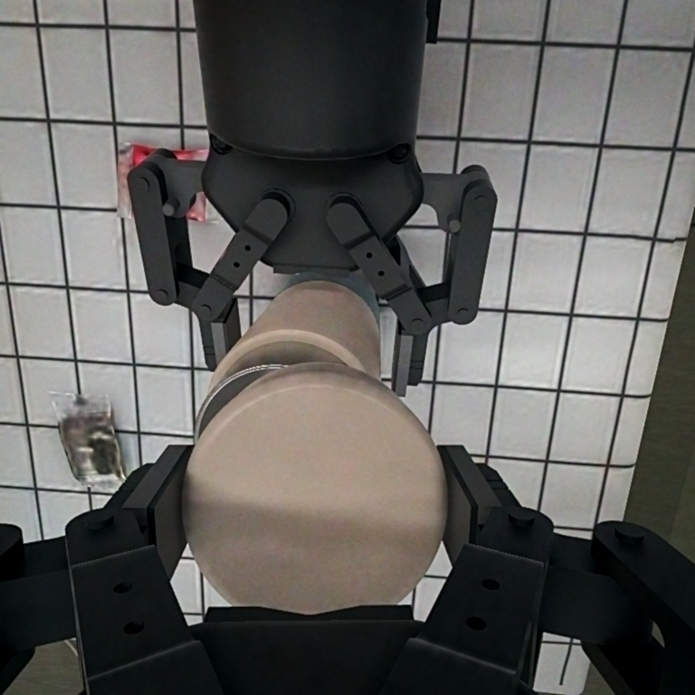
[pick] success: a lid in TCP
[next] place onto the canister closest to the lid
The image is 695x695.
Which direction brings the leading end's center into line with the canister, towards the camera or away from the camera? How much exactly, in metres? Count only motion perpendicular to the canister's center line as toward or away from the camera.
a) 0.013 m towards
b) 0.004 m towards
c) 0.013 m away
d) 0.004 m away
d

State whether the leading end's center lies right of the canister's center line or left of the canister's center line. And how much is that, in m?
0.013 m right

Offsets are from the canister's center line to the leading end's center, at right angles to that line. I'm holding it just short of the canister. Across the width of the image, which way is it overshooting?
To the right.

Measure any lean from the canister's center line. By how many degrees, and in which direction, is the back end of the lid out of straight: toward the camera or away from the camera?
15.2°, toward the camera

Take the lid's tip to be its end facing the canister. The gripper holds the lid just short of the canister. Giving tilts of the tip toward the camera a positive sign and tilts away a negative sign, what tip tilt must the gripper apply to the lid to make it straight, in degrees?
+15.2°

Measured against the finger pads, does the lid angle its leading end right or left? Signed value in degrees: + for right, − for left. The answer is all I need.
-0.1

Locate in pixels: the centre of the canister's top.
[280, 447]

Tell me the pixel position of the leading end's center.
[317, 471]

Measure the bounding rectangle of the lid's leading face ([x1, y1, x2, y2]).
[206, 362, 426, 579]

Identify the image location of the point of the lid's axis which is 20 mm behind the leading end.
[316, 493]

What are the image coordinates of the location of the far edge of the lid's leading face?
[288, 576]

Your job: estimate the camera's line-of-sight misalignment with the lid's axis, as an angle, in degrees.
15.8

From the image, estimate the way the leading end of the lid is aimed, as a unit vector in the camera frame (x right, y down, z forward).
[-0.04, -0.05, 1.00]

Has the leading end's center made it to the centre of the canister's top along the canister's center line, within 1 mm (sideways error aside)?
no

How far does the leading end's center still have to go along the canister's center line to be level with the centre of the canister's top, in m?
0.015 m

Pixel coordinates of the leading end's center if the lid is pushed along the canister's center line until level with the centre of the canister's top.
[322, 447]

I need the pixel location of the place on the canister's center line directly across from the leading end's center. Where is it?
[271, 471]
